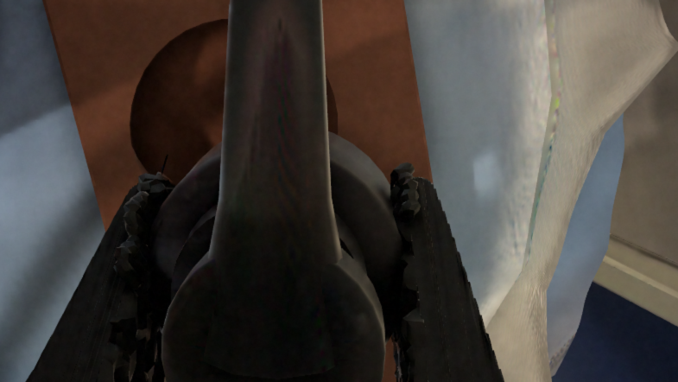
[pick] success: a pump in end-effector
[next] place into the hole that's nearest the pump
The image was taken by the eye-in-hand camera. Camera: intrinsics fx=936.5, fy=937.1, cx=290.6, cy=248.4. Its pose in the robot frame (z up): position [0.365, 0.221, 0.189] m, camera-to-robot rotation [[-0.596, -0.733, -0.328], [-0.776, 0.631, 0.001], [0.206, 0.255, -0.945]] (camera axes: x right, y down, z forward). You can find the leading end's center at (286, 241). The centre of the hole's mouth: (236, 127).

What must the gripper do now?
Tilt the pump's back end 16° right, pivoting on its leading end. Shift the pump 1.8 mm left and 10.7 mm up in the image. Then guide it straight in.
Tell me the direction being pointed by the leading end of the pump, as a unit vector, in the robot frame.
[-0.18, -0.21, -0.96]
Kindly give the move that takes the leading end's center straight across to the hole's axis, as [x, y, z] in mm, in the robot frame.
[9.6, -5.1, 0.0]
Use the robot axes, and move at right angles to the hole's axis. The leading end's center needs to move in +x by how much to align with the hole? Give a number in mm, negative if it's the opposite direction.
9.6
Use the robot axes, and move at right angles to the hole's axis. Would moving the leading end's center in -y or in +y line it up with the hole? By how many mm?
-y, 5.1 mm
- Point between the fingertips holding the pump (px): (284, 197)
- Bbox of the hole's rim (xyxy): [130, 18, 337, 230]
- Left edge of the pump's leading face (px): (169, 239)
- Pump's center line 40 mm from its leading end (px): (251, 350)
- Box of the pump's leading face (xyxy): [171, 123, 404, 353]
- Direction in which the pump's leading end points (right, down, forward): [0.07, -0.25, 0.97]
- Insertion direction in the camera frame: [-0.21, -0.26, 0.94]
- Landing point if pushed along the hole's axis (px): (248, 193)
